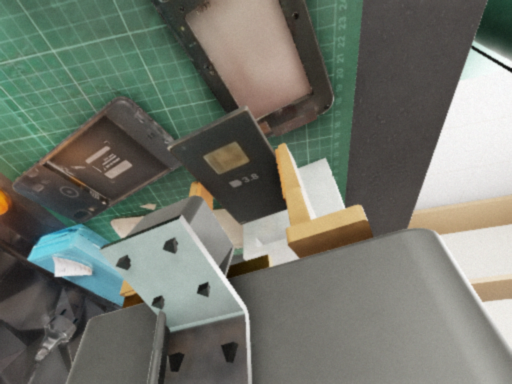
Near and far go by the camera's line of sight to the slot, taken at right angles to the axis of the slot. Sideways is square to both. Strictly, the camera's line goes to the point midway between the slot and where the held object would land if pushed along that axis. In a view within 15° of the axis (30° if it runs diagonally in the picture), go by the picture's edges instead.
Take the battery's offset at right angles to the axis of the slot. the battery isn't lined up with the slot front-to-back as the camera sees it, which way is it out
forward, toward the camera

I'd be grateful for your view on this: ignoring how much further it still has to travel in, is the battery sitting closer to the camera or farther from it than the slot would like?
closer
